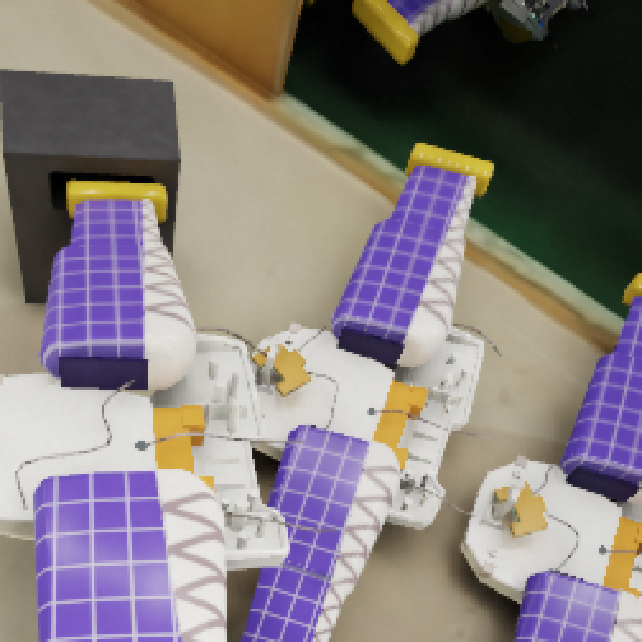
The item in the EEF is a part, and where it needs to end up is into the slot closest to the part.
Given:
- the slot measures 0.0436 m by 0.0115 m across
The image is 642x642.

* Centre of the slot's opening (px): (102, 193)
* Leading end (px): (116, 196)
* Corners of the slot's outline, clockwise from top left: (47, 171), (155, 176), (153, 214), (51, 209)
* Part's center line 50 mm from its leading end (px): (120, 258)
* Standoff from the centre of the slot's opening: 1.8 mm
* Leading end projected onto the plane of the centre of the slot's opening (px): (116, 192)
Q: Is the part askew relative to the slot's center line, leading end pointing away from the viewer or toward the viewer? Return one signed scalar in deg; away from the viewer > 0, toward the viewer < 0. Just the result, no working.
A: 13.4
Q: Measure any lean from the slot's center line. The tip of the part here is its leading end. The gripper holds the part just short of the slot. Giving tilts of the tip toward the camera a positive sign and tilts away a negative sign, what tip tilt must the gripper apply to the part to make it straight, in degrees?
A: +13.4°
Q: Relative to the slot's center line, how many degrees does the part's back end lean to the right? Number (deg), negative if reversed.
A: -0.4
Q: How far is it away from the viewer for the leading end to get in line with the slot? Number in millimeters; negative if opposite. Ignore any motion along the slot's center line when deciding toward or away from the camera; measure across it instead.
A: 0.0
